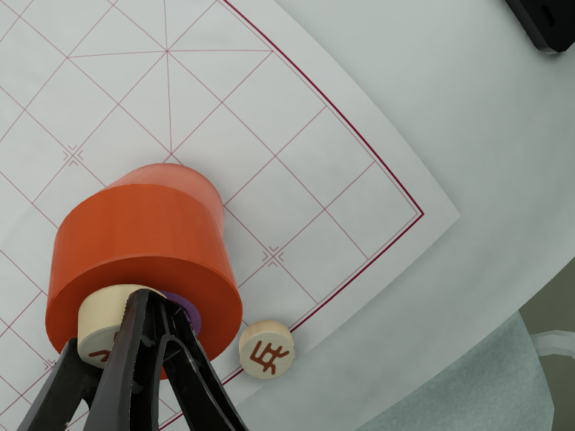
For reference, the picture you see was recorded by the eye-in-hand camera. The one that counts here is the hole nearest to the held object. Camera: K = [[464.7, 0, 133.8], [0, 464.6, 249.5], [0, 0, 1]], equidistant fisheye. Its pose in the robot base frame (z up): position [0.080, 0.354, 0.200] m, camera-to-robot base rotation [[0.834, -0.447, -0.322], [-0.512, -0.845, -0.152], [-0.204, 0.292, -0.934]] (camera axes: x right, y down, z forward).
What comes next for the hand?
Swing the held object's rear end 6° closer to the camera, pivoting on its leading end. Shift the held object 5.0 mm right and 11.8 mm farther from the camera. Then slide it straight in.

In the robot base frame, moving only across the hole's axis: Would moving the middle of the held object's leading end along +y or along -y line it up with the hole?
-y

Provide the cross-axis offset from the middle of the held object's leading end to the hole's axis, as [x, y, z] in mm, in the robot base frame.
[-1.7, -11.3, -5.9]

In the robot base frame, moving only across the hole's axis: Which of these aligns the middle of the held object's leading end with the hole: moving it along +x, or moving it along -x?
-x

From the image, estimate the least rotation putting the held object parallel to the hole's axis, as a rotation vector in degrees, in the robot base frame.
[-5, 3, 2]

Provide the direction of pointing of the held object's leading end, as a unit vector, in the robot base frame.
[0.07, 0.54, -0.84]

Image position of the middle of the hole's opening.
[145, 329]

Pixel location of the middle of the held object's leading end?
[125, 311]

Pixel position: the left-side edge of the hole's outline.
[97, 332]

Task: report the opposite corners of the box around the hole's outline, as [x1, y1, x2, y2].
[97, 296, 192, 357]

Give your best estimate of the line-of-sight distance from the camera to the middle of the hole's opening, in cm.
13.4 cm

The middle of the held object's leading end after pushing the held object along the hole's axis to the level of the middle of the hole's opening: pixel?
[125, 302]

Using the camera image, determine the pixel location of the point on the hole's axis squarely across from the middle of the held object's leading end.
[145, 337]
